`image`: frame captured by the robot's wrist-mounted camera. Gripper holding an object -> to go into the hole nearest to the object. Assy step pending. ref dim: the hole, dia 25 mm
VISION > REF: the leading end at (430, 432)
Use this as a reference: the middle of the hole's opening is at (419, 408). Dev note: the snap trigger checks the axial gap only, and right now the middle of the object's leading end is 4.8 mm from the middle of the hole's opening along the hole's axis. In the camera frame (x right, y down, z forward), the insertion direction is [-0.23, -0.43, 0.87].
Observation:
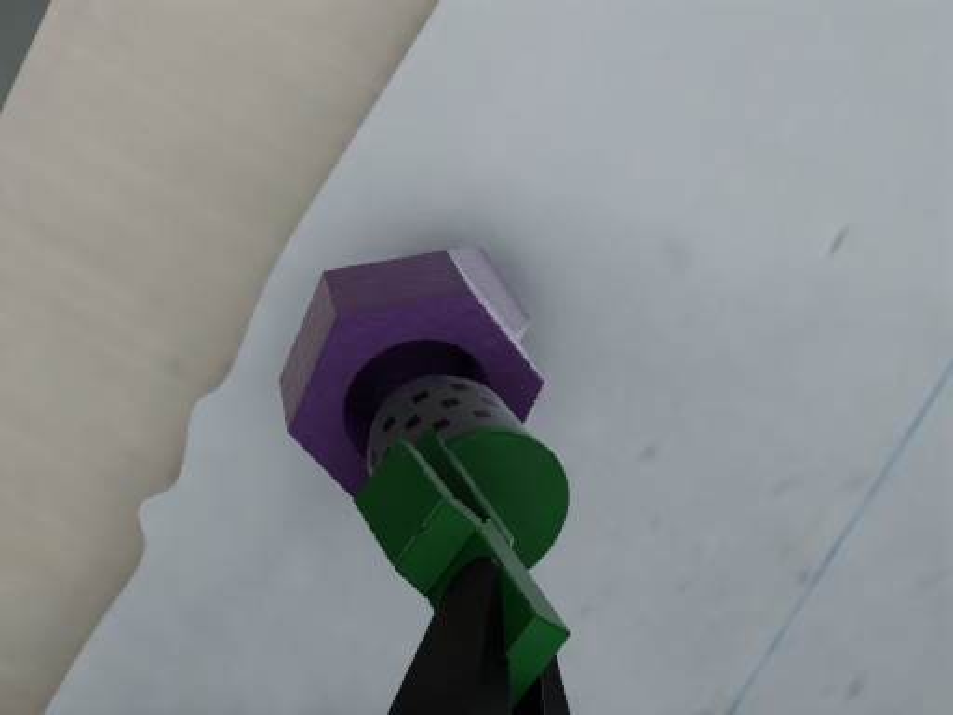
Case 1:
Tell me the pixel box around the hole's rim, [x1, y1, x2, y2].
[343, 339, 492, 474]
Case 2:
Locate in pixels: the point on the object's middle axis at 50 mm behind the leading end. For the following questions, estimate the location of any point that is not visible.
(550, 603)
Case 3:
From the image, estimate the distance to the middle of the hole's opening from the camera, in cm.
18.0 cm
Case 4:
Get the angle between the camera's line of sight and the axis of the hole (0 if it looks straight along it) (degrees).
30°
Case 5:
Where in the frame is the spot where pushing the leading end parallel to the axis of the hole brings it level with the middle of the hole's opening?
(424, 418)
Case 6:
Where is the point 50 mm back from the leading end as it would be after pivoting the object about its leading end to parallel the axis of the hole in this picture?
(509, 633)
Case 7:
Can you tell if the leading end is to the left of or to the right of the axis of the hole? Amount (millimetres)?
right, 0.3 mm
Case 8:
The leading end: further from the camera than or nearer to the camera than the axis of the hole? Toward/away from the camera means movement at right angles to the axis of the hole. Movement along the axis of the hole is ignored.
further
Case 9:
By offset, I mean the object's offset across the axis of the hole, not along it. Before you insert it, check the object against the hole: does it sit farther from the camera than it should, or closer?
Farther
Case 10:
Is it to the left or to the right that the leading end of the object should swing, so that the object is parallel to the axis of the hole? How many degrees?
right, 7°
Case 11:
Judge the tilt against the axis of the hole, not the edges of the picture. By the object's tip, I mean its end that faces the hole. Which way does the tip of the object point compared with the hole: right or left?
Left
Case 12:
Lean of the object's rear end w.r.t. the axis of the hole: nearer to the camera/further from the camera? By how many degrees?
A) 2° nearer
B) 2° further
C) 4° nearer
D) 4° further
A
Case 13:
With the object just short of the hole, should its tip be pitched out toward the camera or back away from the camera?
Out toward the camera
